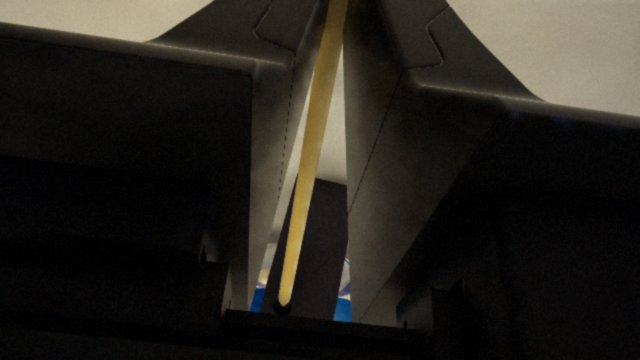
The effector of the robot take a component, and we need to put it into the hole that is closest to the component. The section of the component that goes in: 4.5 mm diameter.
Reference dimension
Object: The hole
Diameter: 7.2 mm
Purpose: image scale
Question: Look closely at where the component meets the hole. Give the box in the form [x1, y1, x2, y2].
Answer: [250, 240, 350, 340]
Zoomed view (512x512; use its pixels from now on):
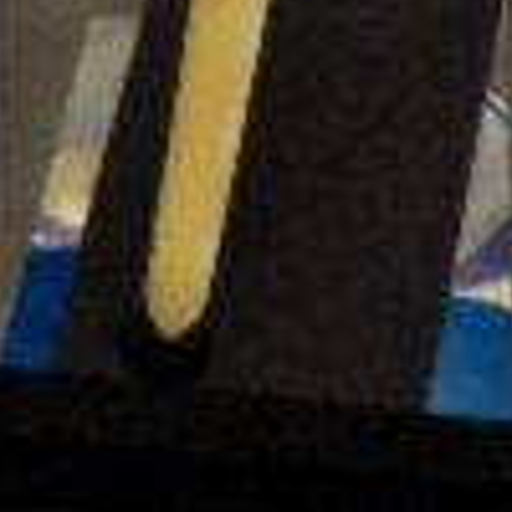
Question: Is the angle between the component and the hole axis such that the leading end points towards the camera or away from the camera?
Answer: towards
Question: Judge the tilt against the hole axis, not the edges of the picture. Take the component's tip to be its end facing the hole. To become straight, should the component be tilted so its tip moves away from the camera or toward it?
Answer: It should be tilted so its tip moves away from the camera.
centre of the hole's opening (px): (166,338)
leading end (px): (170,327)
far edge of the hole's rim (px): (175,292)
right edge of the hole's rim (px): (214,347)
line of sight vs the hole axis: 19.3°
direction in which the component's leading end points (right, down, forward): [-0.14, 0.65, 0.75]
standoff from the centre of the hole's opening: 1.1 mm
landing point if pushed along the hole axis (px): (169,332)
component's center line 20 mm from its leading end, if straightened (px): (190,228)
